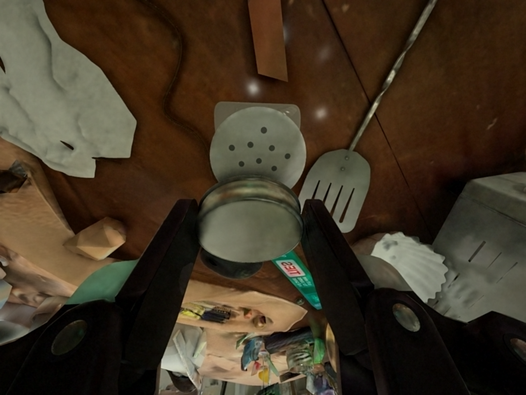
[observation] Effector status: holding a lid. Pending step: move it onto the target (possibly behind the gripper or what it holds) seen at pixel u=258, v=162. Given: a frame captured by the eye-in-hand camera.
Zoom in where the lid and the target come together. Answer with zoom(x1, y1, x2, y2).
zoom(90, 50, 400, 360)
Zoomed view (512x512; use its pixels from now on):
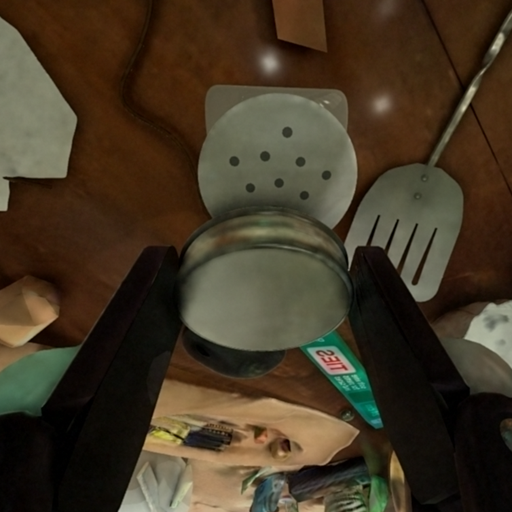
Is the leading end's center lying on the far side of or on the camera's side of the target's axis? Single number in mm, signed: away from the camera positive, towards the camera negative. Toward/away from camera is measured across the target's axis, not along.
23
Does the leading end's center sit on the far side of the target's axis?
yes
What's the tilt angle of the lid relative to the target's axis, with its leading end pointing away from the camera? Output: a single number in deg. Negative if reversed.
-11
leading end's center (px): (265, 274)
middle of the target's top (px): (279, 185)
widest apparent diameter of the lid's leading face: 168 px
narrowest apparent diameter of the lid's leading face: 115 px
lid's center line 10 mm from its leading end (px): (265, 306)
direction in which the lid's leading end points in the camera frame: [-0.05, -0.66, 0.75]
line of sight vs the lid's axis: 48°
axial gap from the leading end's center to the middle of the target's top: 5 mm
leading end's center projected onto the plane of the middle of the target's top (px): (266, 263)
